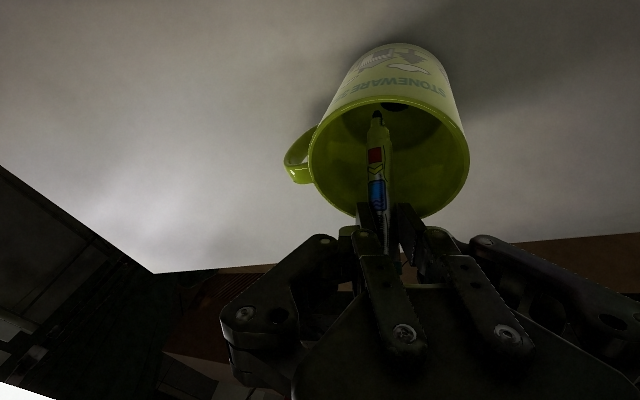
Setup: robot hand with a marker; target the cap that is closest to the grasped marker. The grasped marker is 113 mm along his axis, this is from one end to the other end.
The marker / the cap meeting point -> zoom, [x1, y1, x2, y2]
[320, 70, 420, 170]
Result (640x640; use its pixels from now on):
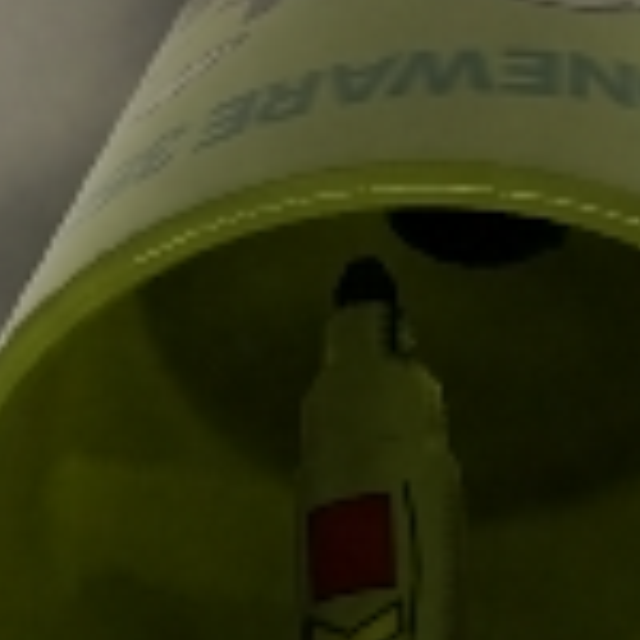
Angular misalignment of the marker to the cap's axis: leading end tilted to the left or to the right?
Left
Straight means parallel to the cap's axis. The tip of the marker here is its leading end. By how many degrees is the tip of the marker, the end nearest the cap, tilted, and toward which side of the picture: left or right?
15.4° to the left
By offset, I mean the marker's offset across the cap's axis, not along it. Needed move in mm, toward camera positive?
3.1 mm
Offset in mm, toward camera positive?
-3.1 mm
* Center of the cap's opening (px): (470, 220)
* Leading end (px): (363, 260)
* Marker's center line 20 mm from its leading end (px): (372, 433)
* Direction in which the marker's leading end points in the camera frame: [0.00, -0.98, 0.22]
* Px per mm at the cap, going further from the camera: 5.5
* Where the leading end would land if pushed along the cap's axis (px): (373, 219)
